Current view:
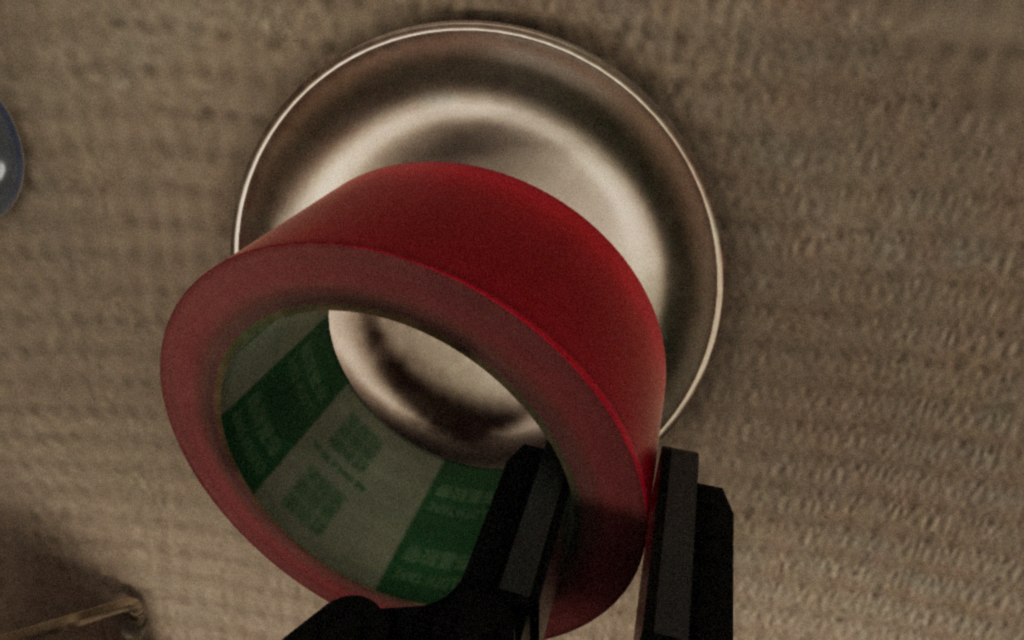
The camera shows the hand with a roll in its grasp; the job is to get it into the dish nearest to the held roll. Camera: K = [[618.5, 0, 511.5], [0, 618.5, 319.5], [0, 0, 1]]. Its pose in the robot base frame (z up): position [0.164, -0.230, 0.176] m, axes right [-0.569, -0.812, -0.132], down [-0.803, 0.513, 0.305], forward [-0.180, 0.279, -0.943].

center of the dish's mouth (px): (466, 295)
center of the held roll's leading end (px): (461, 357)
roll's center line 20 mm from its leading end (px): (430, 406)
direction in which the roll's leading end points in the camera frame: [0.28, -0.50, 0.82]
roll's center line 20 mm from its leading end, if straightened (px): (442, 389)
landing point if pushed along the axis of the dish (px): (474, 333)
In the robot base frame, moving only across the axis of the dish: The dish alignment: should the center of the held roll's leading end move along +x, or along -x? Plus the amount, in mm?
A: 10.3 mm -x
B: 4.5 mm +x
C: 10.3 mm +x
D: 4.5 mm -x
C
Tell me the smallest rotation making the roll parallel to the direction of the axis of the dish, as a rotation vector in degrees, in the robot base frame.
[15, 6, 0]
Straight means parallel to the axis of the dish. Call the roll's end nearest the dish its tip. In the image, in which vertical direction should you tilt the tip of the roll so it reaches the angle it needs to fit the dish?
Down
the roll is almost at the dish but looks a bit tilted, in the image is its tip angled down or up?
its tip is angled up.
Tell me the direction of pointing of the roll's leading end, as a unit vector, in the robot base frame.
[0.10, -0.26, -0.96]
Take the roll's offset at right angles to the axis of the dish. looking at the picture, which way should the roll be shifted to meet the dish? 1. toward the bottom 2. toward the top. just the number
2
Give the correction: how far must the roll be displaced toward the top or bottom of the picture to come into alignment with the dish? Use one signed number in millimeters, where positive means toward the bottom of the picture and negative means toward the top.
-11.0 mm
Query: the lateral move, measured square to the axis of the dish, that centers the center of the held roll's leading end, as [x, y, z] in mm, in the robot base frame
[10.3, -4.5, 0.0]
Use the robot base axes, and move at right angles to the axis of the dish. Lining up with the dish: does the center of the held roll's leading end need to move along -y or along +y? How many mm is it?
4.5 mm -y
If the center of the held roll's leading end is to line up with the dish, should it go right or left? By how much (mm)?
2.3 mm left
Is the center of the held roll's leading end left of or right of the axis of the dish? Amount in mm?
2.3 mm right
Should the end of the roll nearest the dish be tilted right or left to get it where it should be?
left
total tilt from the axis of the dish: 16 degrees
